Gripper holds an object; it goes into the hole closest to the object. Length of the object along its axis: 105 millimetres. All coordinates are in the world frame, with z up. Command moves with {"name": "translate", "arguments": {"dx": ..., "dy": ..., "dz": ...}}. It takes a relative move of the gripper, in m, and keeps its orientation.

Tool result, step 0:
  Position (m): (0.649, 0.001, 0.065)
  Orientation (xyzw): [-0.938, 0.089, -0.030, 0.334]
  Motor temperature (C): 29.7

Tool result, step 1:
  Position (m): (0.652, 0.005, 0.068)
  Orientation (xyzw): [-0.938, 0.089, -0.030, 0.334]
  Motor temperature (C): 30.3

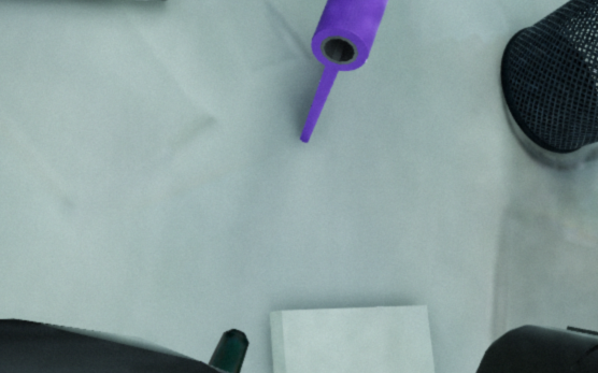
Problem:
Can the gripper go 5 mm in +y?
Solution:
{"name": "translate", "arguments": {"dx": 0.000, "dy": 0.005, "dz": 0.000}}
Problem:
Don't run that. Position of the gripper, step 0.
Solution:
(0.649, 0.001, 0.065)
